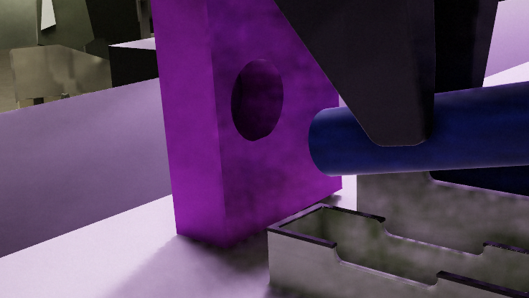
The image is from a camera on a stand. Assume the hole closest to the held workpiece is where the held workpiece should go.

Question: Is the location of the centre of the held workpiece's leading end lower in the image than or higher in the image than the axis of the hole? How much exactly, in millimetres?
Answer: Lower, 7.4 mm

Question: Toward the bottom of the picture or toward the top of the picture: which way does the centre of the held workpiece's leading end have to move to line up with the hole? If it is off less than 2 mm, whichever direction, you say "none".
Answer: Up

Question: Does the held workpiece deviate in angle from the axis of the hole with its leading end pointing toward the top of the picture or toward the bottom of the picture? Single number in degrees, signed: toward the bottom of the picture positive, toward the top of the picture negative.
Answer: 12

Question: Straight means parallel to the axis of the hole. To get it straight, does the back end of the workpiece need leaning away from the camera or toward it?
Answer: Away from the camera

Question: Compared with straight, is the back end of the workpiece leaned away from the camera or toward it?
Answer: Toward the camera

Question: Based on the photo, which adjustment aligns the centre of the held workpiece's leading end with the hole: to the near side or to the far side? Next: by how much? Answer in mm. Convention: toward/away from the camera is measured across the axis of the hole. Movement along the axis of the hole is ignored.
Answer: Near side, 1.3 mm

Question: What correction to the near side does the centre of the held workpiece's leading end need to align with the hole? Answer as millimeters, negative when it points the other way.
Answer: 1.3

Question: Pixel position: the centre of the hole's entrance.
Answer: (258, 100)

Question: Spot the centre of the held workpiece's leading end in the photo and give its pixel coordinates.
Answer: (327, 142)

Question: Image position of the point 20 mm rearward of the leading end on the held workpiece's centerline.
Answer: (407, 134)

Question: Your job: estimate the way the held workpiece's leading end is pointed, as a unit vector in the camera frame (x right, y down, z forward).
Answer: [-0.65, 0.04, 0.76]

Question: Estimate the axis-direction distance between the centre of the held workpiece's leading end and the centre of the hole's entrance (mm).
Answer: 20.1 mm

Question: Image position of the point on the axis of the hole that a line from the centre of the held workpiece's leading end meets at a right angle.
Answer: (329, 108)

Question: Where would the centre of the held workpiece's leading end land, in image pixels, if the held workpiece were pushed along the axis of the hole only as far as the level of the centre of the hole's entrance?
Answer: (257, 132)

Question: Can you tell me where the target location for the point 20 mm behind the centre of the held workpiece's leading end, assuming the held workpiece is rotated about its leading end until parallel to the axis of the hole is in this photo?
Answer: (409, 155)
